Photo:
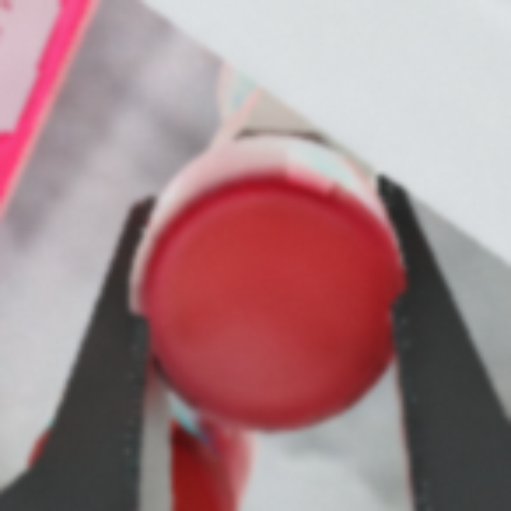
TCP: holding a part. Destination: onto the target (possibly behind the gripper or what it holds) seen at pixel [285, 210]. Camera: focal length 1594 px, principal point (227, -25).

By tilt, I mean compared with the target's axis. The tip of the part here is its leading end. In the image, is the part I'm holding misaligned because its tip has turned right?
No

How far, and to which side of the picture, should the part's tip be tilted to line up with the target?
4° to the right

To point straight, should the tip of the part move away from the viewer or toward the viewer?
toward
